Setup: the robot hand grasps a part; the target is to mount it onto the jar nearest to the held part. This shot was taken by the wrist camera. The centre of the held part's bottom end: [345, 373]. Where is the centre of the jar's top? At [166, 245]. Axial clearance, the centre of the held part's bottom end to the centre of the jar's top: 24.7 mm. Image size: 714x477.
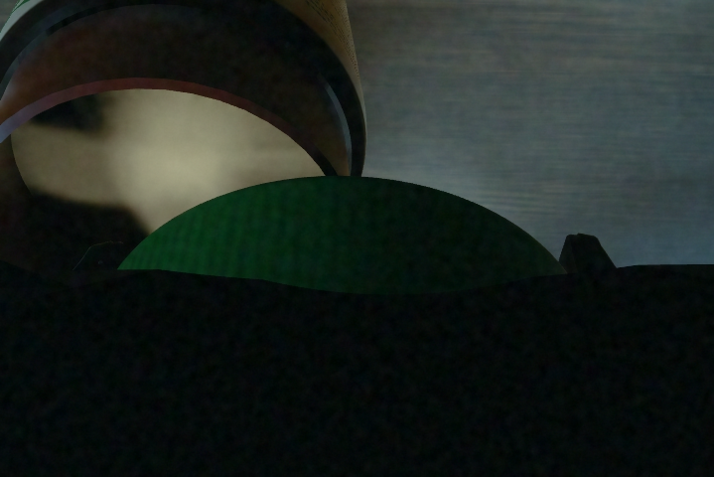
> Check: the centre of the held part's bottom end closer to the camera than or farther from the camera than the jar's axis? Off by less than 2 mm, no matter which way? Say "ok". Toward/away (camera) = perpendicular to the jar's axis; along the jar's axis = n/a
ok

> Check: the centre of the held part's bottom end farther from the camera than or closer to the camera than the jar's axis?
farther

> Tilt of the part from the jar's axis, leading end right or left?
right

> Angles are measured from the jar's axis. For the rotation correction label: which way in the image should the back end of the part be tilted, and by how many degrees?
Right, 5.5°

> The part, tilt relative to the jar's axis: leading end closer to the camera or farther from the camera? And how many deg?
farther, 0.6°

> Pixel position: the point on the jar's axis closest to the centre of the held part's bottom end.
[148, 368]

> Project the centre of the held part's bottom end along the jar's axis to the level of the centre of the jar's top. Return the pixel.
[334, 253]

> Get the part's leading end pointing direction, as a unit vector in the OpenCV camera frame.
[-0.01, -0.65, 0.76]

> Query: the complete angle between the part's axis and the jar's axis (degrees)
5.5°
